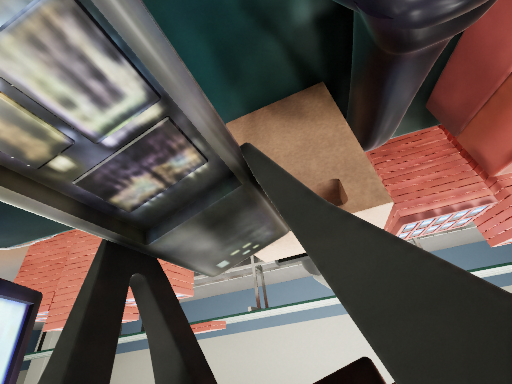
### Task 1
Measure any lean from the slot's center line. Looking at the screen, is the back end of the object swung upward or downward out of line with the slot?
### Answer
upward
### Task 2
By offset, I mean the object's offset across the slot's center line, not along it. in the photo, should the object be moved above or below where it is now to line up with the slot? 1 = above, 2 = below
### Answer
1
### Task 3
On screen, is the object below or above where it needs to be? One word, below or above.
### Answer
below
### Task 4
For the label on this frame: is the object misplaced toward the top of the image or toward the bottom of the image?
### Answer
Bottom
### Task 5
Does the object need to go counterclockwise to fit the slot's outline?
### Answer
No
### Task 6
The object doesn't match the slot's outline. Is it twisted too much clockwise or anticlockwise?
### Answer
anticlockwise
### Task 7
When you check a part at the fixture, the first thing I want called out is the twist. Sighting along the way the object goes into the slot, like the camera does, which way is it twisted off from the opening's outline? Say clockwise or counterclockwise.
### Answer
counterclockwise
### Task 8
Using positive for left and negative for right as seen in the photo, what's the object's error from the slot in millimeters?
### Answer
+25 mm
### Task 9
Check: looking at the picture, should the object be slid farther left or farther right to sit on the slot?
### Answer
Farther right
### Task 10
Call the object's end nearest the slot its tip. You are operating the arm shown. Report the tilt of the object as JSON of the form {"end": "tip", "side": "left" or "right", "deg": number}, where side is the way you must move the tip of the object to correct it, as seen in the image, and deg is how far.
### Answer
{"end": "tip", "side": "left", "deg": 2}
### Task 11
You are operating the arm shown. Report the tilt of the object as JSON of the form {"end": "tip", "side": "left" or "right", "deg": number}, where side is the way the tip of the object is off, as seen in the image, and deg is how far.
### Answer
{"end": "tip", "side": "right", "deg": 2}
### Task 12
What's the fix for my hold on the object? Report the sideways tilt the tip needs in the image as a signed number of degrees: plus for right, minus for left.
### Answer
-2°
